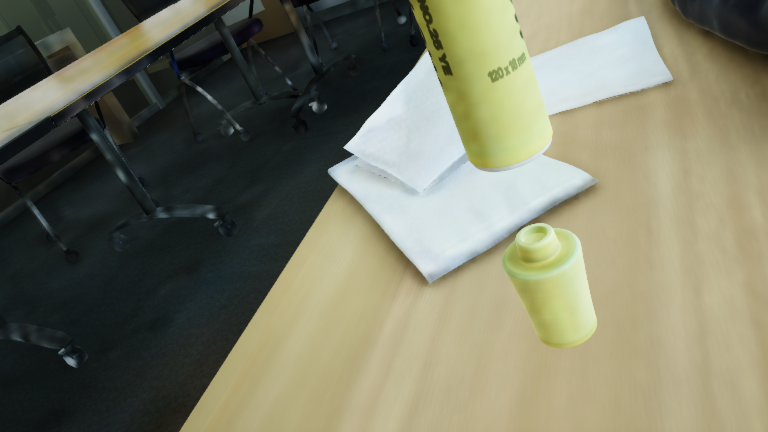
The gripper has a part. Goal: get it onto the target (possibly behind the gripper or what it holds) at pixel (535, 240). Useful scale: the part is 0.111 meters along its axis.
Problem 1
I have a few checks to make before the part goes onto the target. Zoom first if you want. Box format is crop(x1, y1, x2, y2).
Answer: crop(370, 0, 710, 340)
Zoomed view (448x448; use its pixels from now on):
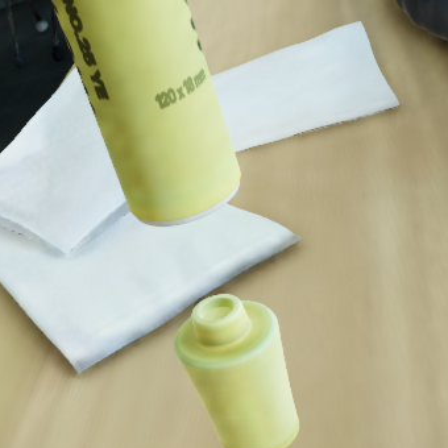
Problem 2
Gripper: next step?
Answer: Move the part 1.5 mm left and 0.9 mm to the far side. Then slide it straight on.
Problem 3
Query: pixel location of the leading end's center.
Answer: (186, 196)
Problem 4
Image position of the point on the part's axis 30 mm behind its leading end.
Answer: (125, 21)
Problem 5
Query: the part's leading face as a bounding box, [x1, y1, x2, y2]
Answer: [132, 165, 242, 229]
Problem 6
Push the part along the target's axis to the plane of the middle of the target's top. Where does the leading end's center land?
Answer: (227, 316)
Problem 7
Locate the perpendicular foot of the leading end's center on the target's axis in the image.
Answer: (176, 197)
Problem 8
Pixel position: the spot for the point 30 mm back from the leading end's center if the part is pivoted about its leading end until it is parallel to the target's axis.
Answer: (125, 20)
